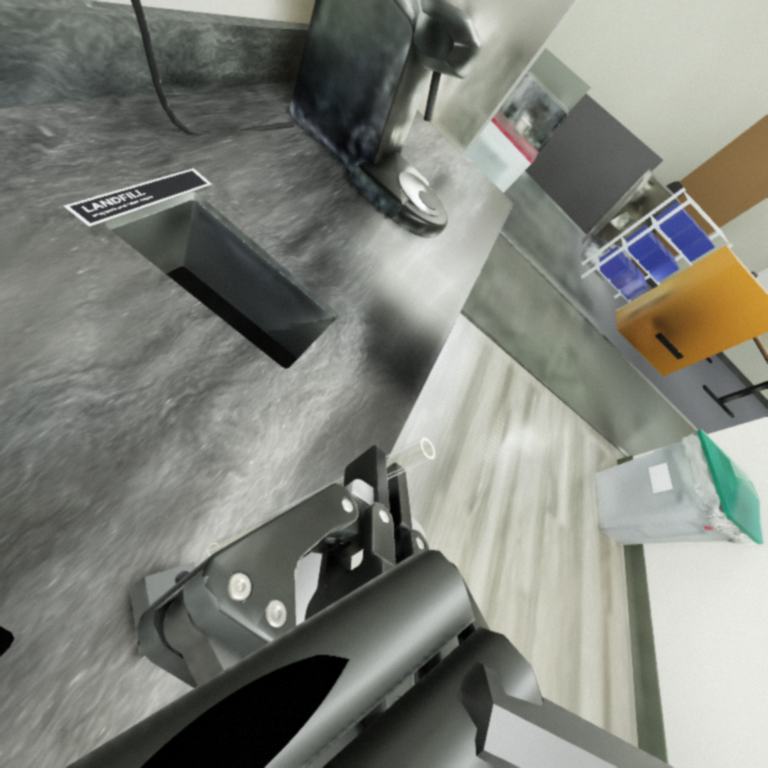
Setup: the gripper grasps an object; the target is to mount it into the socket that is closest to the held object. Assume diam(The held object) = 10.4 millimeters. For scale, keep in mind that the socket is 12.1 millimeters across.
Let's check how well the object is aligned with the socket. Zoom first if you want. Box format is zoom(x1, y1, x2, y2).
zoom(150, 500, 250, 600)
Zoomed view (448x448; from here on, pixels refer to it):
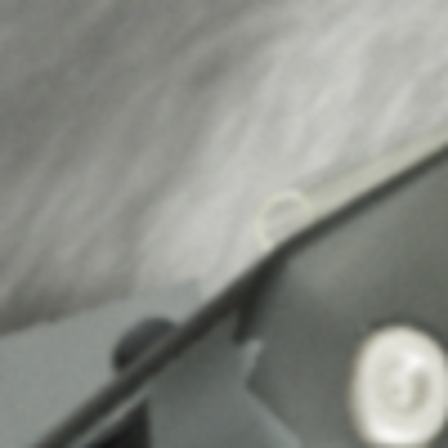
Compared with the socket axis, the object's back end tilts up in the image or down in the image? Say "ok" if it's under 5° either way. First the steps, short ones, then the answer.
Leading end at (284, 223)
30 mm back along its center line: (371, 182)
If it were straight, that would be at (372, 147)
The difference has a component of 30.4 px down in the image
At about 6.28 px/mm, that's 30.4 / 6.28 = 4.8 mm
Its back end leans asin(4.8 / 30) = 9° that way, so its leading end points up in the image
Final answer: Down
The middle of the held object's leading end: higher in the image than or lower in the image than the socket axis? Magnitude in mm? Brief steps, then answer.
Leading end at (284, 223), socket at (151, 354)
Gap along the axis ≈ 35.2 mm
Pushed straight in, it lands at (190, 303)
Its miss has a component of 61.7 px up in the image
Scale that way ≈ 6.39 px/mm
Offset = 61.7 / 6.39 = 9.7 mm
Final answer: Higher, 9.7 mm
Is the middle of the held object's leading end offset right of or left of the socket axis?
Right
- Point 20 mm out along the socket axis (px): (203, 310)
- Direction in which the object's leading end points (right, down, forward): [-0.71, 0.46, 0.53]
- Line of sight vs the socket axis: 26°
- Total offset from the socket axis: 10.0 mm
